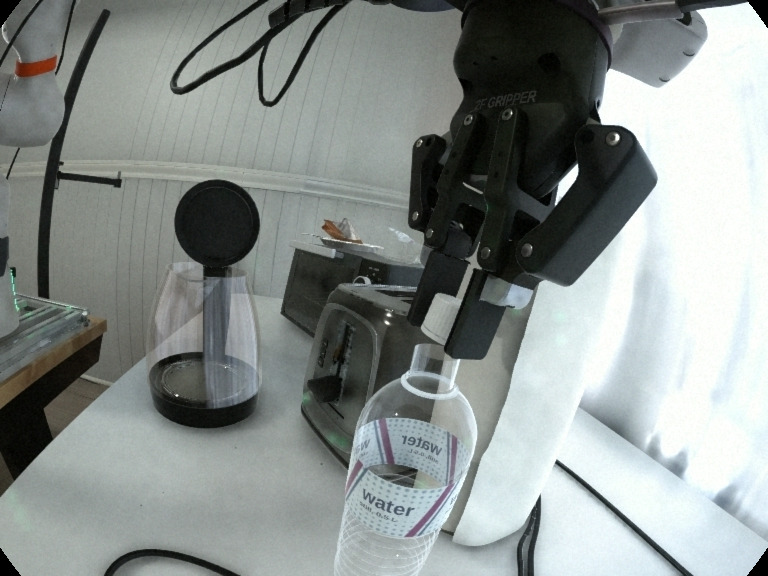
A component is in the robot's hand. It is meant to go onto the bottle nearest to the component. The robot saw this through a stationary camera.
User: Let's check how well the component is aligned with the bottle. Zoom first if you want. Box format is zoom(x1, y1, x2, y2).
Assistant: zoom(380, 280, 490, 390)
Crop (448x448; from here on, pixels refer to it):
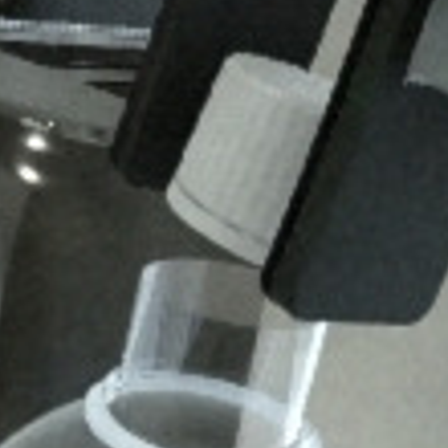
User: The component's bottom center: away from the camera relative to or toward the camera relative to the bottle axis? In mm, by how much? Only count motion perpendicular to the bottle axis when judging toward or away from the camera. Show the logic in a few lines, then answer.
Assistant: Bottom at (274, 238), bottle at (236, 291)
Gap along the axis ≈ 6.0 mm
Pushed straight on, it lands at (263, 285)
Its miss has a component of 11.5 px away from the camera
Scale that way ≈ 2.55 px/mm
Offset = 11.5 / 2.55 = 4.5 mm
Final answer: Away, 4.5 mm
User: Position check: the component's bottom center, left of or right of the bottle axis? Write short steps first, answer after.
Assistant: Bottom at (274, 238), bottle at (236, 291)
Gap along the axis ≈ 6.0 mm
Pushed straight on, it lands at (263, 285)
Its miss has a component of 25.0 px right
Scale that way ≈ 8.54 px/mm
Offset = 25.0 / 8.54 = 2.9 mm
Final answer: Right
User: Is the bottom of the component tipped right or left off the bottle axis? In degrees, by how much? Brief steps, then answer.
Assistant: Bottom at (274, 238)
10 mm back along its center line: (309, 161)
If it were straight, that would be at (293, 156)
The difference has a component of 16.5 px right
At about 8.6 px/mm, that's 16.5 / 8.6 = 1.9 mm
Its tail end leans asin(1.9 / 10) = 11° that way, so its bottom points left
Final answer: Left, 11°
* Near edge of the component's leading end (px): (268, 269)
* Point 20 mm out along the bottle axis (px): (273, 124)
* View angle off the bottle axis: 72°
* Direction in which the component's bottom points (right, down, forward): [-0.36, 0.92, 0.17]
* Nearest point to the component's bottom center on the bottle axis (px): (247, 242)
